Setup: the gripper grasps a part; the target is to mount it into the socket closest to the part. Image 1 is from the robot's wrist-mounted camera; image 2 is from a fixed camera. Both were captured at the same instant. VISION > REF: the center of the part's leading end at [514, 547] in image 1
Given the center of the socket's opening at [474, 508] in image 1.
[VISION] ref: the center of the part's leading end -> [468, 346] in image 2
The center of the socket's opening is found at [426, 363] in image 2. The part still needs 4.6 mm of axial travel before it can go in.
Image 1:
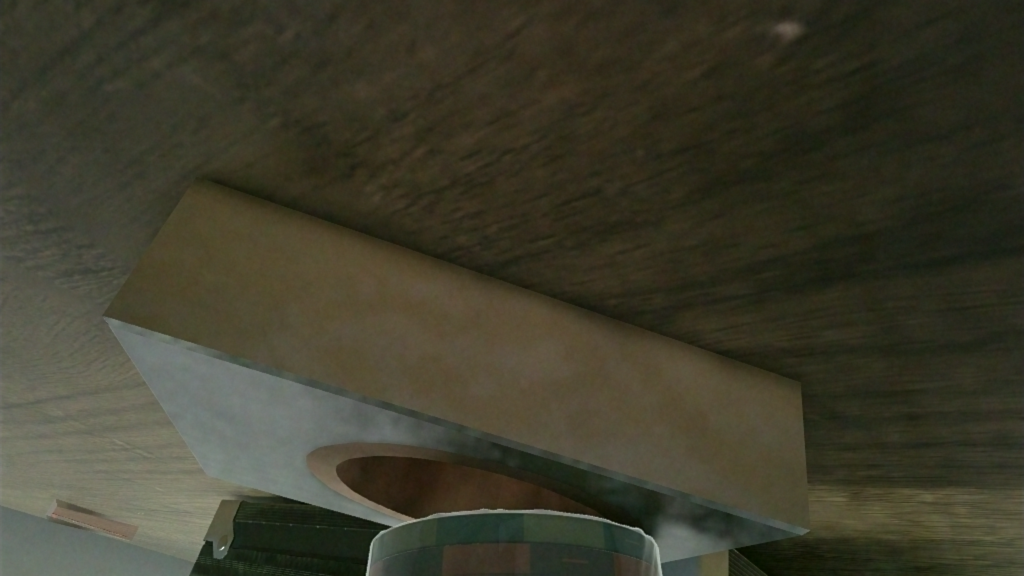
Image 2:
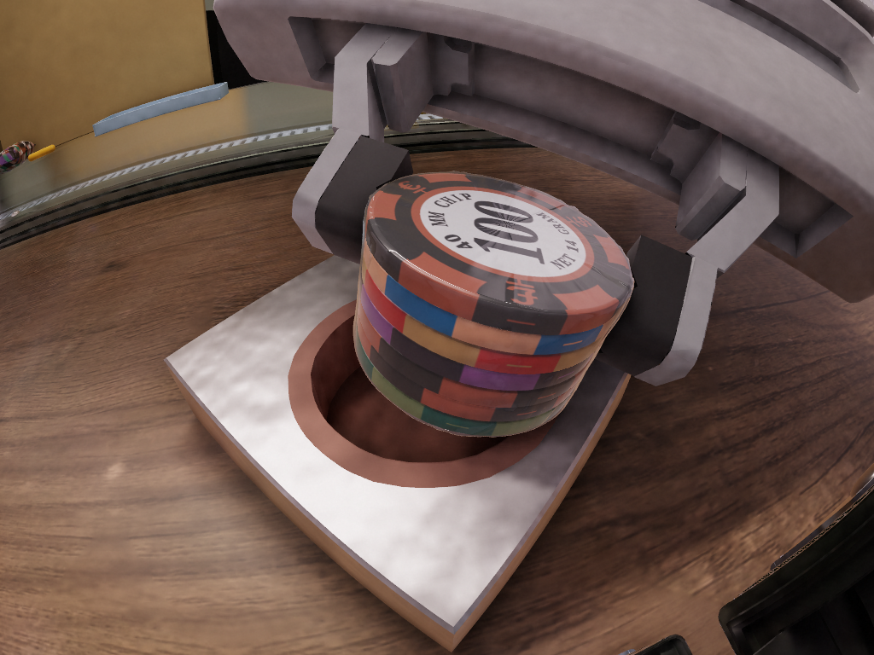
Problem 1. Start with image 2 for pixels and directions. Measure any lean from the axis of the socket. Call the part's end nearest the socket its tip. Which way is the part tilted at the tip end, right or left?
Left
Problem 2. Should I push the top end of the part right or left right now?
Left
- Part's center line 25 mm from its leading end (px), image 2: [506, 223]
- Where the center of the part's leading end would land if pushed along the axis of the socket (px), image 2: [467, 364]
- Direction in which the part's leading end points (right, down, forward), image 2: [-0.18, 0.74, 0.64]
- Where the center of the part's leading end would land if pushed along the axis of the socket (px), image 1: [520, 514]
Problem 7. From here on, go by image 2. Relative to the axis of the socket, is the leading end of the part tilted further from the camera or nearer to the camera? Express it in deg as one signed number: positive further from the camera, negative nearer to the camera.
1
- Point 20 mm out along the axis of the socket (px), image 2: [423, 272]
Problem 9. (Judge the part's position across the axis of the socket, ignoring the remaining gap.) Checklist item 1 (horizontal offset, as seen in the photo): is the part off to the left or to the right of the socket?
Right
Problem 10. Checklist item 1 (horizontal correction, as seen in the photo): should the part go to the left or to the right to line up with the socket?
Left
